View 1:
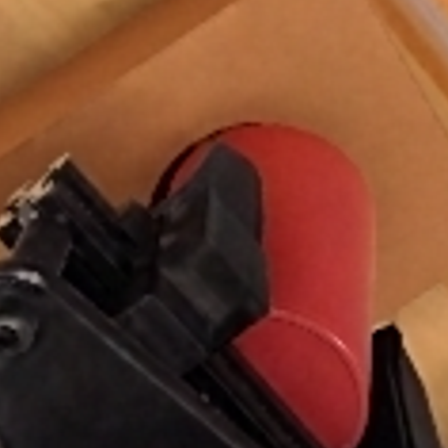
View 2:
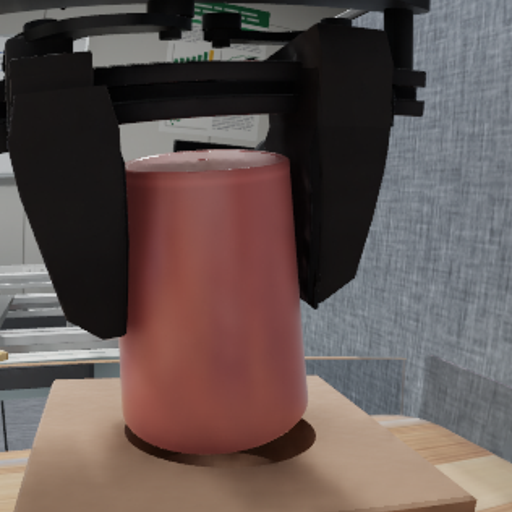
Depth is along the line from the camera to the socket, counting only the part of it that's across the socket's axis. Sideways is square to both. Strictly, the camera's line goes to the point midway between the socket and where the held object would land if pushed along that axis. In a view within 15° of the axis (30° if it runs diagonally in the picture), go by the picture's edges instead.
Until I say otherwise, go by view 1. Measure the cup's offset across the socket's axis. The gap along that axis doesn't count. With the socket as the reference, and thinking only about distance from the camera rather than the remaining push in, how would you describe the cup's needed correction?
Further from the camera

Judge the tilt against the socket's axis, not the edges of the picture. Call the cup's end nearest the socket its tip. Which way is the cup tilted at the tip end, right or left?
Right

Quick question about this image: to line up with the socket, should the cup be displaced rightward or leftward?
It should be displaced leftward.
